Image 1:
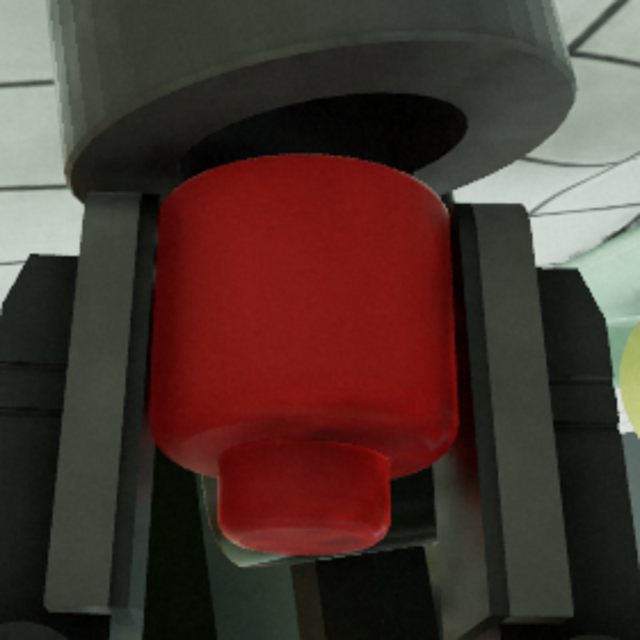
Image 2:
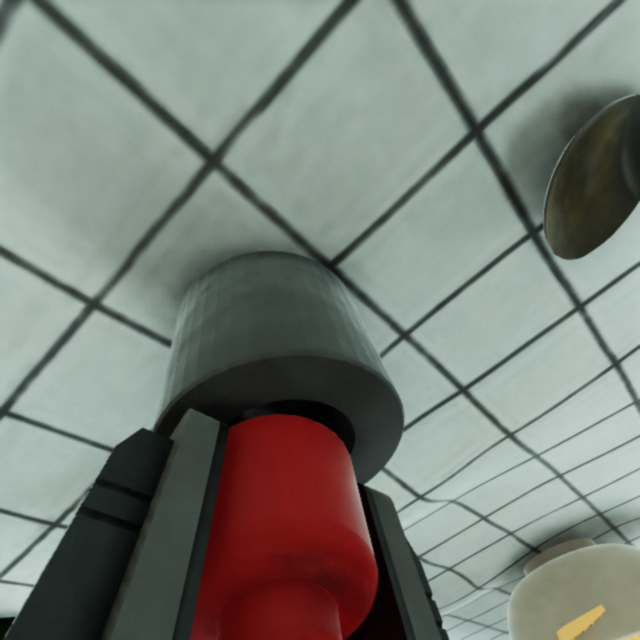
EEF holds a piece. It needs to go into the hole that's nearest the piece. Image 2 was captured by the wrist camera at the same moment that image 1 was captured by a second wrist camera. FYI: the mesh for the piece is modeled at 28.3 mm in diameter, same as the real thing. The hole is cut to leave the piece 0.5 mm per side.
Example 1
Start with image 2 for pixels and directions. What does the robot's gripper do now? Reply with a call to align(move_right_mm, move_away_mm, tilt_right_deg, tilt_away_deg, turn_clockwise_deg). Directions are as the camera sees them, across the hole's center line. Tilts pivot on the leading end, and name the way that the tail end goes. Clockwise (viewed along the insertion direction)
align(2.3, 2.2, 3, 13, 0)
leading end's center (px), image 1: (302, 219)
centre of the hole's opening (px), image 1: (322, 153)
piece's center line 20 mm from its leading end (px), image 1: (302, 420)
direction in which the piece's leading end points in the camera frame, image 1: [0.02, -0.87, 0.50]
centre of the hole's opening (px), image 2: (285, 450)
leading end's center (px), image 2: (276, 475)
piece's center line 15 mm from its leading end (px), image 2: (277, 551)
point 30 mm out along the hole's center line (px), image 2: (308, 632)
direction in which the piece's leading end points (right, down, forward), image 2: [-0.12, -0.37, 0.92]
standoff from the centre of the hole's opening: 6.7 mm
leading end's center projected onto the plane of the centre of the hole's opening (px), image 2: (273, 445)
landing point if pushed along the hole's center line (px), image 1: (291, 156)
